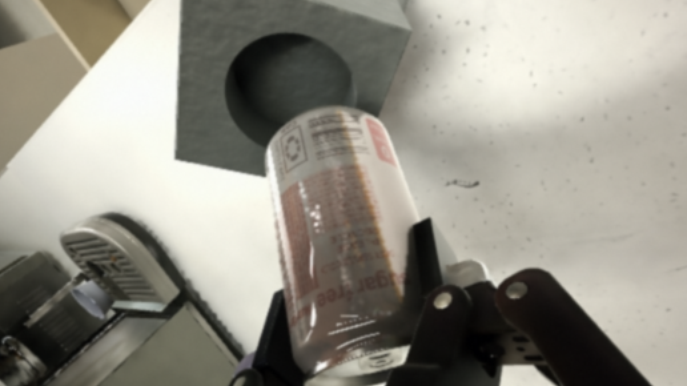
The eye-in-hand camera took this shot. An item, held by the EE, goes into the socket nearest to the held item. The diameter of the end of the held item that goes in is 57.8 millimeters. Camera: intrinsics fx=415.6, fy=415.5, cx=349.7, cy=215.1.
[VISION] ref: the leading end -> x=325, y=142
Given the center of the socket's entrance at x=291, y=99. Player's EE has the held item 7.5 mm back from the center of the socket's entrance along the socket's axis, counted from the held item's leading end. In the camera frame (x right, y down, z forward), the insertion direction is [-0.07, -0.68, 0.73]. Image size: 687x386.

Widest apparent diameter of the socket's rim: 133 px
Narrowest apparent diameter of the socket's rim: 120 px
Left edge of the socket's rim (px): x=225, y=97
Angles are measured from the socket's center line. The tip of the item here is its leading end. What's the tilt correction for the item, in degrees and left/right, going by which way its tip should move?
10° right
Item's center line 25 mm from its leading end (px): x=335, y=184
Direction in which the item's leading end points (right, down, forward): [-0.22, -0.82, 0.52]
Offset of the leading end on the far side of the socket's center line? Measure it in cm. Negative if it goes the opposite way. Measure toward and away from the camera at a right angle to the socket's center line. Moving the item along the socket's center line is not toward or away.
+1.73
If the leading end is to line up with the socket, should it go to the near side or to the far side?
Near side
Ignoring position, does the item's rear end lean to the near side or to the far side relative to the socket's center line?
Far side
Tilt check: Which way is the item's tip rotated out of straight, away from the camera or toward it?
The tip is rotated 14° toward the camera.
